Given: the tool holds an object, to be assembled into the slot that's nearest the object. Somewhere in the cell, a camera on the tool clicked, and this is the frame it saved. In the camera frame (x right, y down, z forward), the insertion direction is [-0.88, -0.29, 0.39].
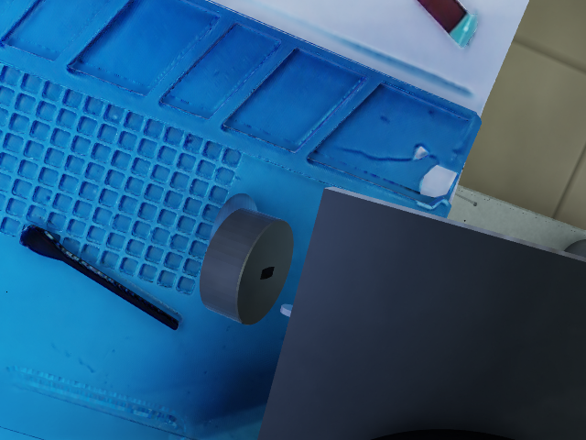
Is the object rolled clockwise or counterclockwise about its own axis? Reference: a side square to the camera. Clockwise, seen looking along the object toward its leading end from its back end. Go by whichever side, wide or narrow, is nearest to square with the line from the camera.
Counterclockwise
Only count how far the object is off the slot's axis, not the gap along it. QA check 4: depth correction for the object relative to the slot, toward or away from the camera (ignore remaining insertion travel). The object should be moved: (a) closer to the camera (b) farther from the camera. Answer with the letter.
b
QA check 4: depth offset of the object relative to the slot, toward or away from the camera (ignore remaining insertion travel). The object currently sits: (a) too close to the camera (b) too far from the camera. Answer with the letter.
a
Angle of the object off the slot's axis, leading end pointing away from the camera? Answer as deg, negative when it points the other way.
-1
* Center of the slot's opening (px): [267, 273]
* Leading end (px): [282, 307]
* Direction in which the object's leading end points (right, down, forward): [-0.89, -0.28, 0.37]
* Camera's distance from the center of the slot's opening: 19.8 cm
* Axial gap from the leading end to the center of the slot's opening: 10.6 mm
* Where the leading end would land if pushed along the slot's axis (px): [254, 296]
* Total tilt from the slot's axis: 1°
